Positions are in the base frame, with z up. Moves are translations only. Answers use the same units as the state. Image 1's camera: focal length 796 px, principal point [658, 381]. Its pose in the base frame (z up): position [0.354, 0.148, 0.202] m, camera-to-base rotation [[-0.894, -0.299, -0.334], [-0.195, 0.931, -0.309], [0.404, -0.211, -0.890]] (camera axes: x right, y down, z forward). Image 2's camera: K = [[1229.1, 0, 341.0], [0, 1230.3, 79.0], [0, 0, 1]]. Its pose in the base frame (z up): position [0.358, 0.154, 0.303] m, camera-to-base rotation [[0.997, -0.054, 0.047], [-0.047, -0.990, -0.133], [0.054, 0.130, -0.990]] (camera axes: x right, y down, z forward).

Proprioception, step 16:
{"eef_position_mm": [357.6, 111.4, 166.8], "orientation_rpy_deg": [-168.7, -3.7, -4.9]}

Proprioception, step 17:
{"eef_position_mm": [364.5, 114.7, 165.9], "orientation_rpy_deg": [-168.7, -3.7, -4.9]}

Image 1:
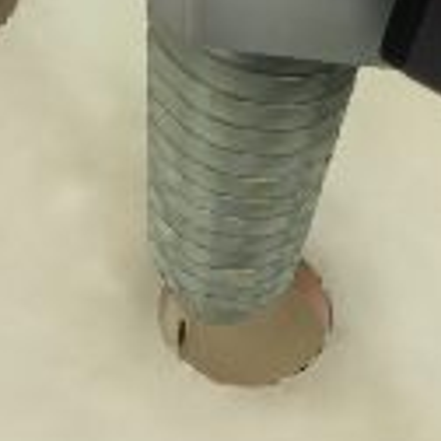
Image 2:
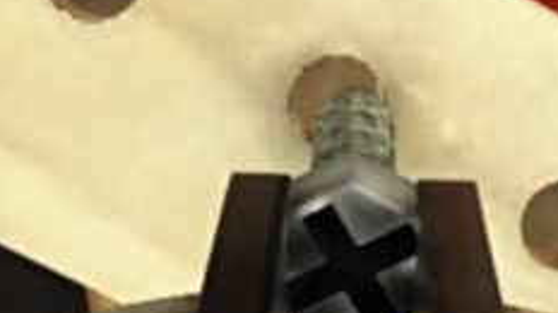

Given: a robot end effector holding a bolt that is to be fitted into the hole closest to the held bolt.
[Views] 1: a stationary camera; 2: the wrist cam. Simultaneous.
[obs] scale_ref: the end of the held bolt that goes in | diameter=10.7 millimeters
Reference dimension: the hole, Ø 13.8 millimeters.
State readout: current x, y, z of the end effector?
[364.5, 114.7, 165.9]

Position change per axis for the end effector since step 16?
[6.9, 3.3, -0.9]

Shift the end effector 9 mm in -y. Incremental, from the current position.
[0.0, -9.0, 0.0]

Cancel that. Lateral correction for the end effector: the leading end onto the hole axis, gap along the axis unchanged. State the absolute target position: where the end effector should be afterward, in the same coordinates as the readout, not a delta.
[362.1, 114.9, 165.9]

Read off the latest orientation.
[-168.7, -3.7, -4.9]
